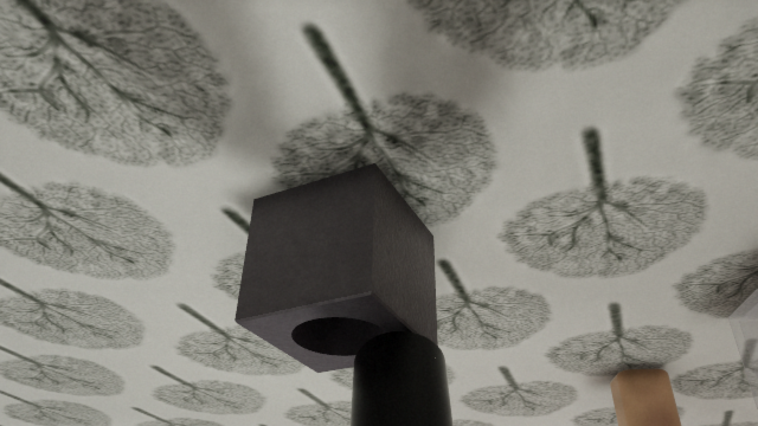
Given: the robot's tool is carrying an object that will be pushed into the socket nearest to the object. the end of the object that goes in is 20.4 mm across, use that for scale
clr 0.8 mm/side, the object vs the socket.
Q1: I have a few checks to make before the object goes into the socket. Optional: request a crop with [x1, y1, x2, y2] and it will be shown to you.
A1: [230, 86, 570, 426]
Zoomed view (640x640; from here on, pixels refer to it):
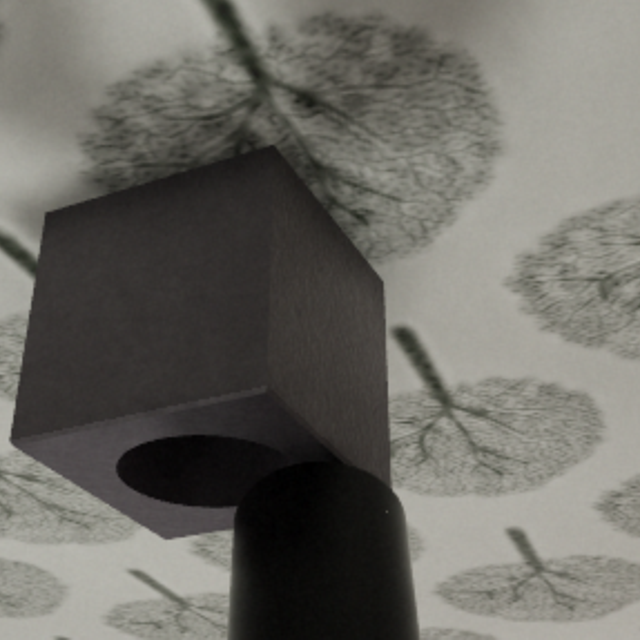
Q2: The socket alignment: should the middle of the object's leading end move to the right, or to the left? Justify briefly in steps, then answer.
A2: Leading end at (319, 526), socket at (208, 473)
Gap along the axis ≈ 6.0 mm
Pushed straight in, it lands at (319, 478)
Its miss has a component of 111.8 px to the right
Scale that way ≈ 8.3 px/mm
Offset = 111.8 / 8.3 = 13.5 mm
So: Left
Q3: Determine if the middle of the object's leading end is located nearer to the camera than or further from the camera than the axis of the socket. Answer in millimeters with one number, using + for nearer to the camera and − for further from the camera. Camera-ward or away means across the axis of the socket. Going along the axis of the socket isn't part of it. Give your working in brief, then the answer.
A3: Leading end at (319, 526), socket at (208, 473)
Gap along the axis ≈ 6.0 mm
Pushed straight in, it lands at (319, 478)
Its miss has a component of 2.4 px further from the camera
Scale that way ≈ 3.26 px/mm
Offset = 2.4 / 3.26 = 0.7 mm
So: -0.7
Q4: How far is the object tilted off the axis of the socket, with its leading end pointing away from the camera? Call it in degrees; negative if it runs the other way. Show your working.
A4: If it were straight, the object would be seen about 70° from end-on
It's seen about 44° from end-on
Its rear end leans 70 - 44 = 26° nearer to the camera, so its leading end points further from the camera
So: 26
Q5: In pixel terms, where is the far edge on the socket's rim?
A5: (210, 507)
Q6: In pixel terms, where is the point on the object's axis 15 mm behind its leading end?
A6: (322, 627)
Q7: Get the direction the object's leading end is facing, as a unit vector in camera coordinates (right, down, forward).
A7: [0.01, -0.51, 0.86]
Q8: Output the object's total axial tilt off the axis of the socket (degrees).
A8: 25 degrees
